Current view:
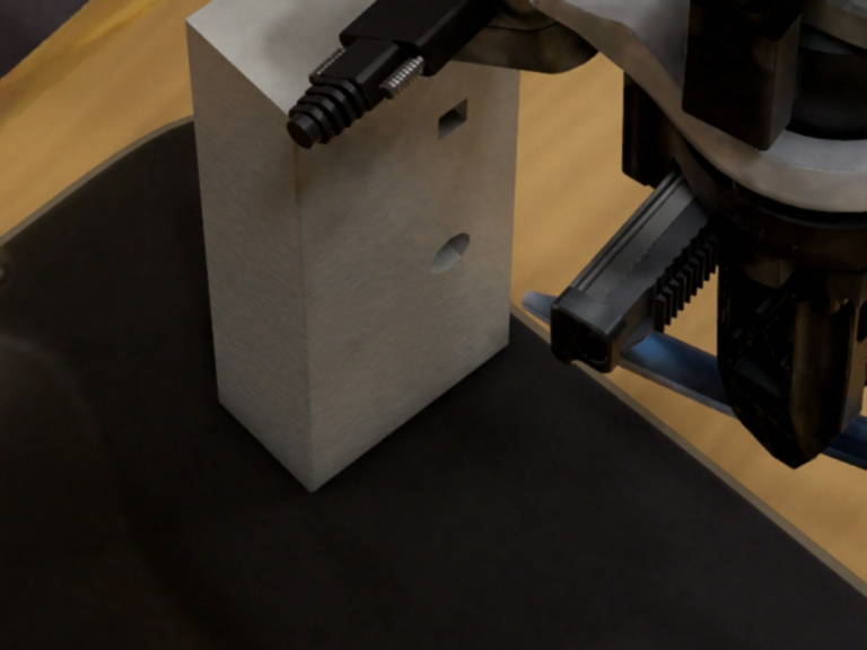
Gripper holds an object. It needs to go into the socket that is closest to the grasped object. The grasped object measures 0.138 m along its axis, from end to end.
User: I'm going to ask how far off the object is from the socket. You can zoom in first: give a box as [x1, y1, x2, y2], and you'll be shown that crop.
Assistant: [300, 110, 670, 480]
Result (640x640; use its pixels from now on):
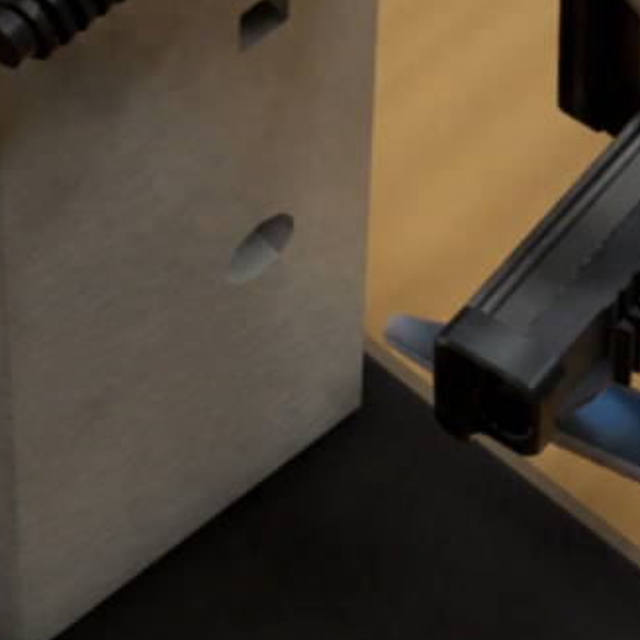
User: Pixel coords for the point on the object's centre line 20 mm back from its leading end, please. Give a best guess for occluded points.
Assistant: (530, 384)
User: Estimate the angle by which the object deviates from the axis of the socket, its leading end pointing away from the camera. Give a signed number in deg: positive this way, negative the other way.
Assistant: 11
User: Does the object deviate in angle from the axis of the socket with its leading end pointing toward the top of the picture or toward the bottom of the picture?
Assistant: down
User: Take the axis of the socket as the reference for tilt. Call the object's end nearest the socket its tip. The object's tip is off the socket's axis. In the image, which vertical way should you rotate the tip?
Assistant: Up
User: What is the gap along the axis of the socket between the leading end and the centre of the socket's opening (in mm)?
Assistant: 21.5 mm
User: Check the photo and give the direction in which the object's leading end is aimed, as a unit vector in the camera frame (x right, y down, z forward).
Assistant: [-0.77, -0.33, 0.55]
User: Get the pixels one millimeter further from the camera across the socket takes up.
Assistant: 3.5
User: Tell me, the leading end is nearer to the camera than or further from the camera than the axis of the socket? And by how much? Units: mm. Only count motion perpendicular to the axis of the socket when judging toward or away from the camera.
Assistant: nearer, 4.8 mm
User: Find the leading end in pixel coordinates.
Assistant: (393, 328)
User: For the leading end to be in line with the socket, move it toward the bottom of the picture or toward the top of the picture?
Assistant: down
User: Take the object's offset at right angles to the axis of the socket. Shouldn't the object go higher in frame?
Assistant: No
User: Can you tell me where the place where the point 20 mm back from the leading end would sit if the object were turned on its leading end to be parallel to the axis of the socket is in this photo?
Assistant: (511, 437)
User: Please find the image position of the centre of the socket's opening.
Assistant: (260, 248)
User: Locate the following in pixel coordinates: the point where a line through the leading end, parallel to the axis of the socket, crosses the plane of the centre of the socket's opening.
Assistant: (269, 214)
